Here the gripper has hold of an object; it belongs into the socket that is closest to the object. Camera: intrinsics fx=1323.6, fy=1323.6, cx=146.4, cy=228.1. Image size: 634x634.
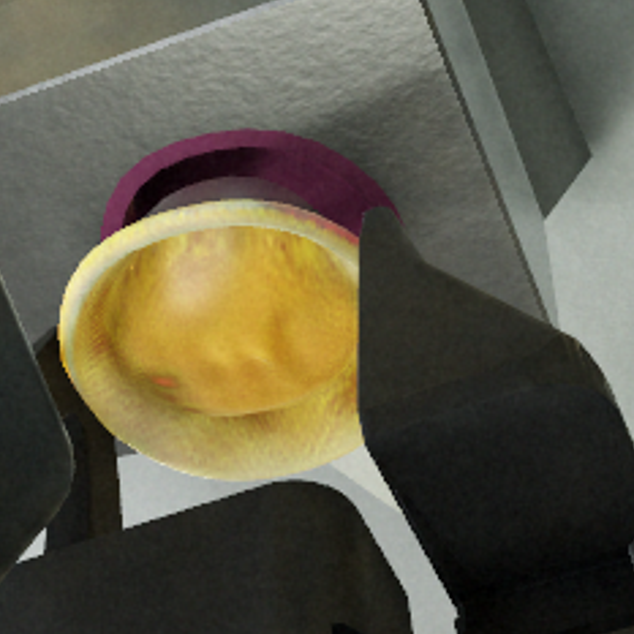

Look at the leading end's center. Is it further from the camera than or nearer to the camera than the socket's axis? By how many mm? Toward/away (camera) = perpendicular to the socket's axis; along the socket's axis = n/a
Nearer, 6 mm

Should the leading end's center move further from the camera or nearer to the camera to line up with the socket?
Further

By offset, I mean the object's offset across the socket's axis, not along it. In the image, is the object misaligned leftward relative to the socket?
Yes

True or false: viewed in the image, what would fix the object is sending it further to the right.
True

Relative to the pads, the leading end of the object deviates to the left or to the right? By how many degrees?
0°

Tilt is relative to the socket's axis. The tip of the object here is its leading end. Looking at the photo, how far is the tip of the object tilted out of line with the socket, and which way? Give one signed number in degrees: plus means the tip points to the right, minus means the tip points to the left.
-6°

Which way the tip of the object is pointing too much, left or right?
It points too much to the left.
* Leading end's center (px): [233, 257]
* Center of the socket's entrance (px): [252, 262]
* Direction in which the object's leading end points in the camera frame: [0.04, -0.57, 0.82]
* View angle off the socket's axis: 38°
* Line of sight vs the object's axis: 36°
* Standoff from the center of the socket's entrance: 7 mm
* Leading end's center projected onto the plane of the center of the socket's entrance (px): [237, 231]
